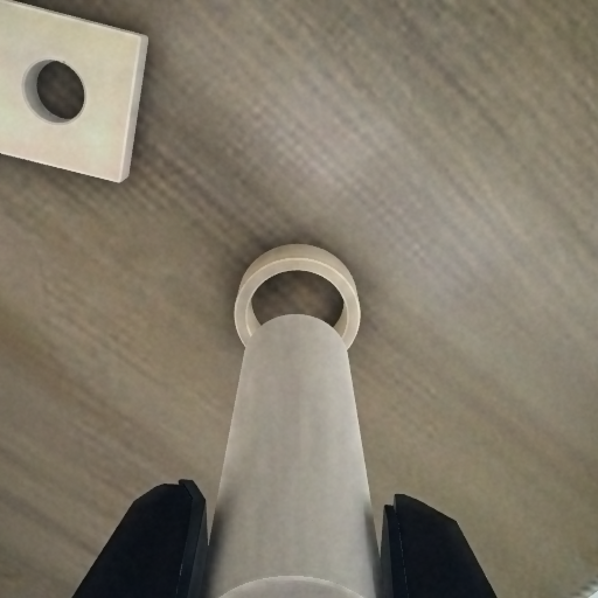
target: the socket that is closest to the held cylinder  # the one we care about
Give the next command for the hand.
It's lined up and straight, so push it straight in.
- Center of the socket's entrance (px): (297, 318)
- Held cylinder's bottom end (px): (295, 361)
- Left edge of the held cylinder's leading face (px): (243, 359)
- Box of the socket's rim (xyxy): [246, 270, 347, 363]
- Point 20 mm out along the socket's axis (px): (296, 346)
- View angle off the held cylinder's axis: 28°
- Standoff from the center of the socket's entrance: 29.4 mm
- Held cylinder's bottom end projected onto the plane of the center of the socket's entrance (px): (297, 318)
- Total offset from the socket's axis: 0.1 mm
